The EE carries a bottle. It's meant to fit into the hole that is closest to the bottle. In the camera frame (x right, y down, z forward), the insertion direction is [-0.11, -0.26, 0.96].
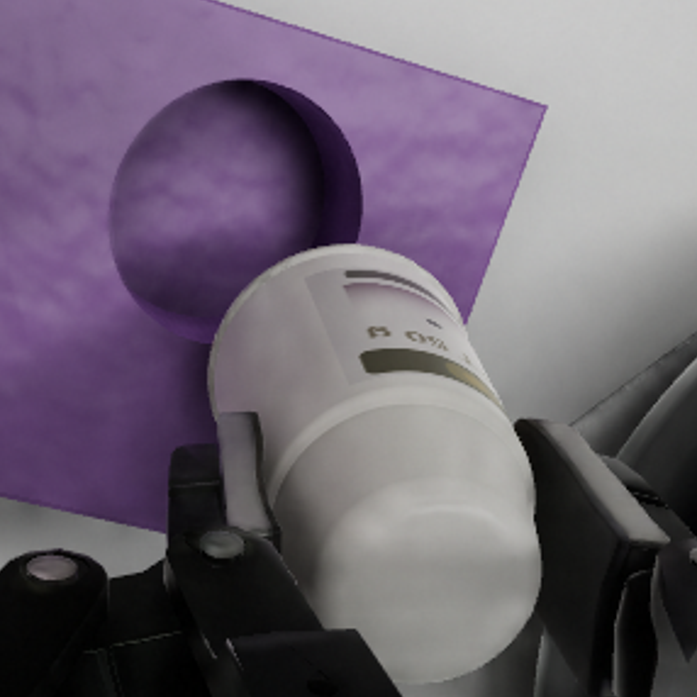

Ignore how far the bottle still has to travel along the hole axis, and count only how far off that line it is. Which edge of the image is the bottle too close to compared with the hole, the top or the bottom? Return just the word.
bottom

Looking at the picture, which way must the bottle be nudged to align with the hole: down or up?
Up
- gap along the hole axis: 13.2 mm
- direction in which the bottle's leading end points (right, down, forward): [0.06, -0.35, 0.94]
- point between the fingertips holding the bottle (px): (378, 474)

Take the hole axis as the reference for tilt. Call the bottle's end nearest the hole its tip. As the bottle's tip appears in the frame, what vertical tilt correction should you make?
Tip tilted down

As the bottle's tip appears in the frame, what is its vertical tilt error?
Tip tilted up
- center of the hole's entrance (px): (236, 216)

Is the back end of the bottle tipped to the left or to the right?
left

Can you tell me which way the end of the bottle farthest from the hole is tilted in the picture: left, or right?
Left
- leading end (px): (335, 370)

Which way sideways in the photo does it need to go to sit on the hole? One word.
left

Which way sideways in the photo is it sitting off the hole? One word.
right
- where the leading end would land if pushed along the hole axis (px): (313, 350)
